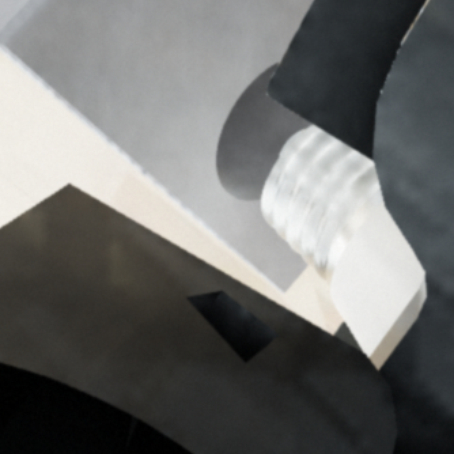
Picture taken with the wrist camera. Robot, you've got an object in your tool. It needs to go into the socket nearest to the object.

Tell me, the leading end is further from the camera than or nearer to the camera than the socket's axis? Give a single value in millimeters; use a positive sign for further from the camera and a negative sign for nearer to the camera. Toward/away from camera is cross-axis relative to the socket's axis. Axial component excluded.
4.6
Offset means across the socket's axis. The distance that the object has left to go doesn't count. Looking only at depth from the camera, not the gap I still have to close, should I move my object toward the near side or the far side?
Toward the near side.
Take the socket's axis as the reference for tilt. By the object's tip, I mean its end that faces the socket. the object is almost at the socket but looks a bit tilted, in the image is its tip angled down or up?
its tip is angled up.
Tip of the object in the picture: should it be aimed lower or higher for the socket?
lower
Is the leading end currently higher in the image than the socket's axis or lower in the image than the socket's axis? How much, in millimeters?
0.6 mm lower
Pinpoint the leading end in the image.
(294, 145)
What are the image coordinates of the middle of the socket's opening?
(279, 131)
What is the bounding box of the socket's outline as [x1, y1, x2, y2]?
[216, 55, 336, 200]
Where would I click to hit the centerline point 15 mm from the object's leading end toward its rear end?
(348, 195)
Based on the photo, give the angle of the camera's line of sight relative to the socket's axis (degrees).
54
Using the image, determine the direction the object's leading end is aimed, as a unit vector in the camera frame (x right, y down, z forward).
[-0.65, -0.63, 0.43]
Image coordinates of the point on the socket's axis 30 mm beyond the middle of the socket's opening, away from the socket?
(409, 221)
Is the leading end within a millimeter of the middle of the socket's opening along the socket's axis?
yes
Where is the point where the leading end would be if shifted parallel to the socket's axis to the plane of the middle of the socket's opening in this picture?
(290, 142)
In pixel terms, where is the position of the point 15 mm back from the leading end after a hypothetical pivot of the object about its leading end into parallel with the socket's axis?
(354, 187)
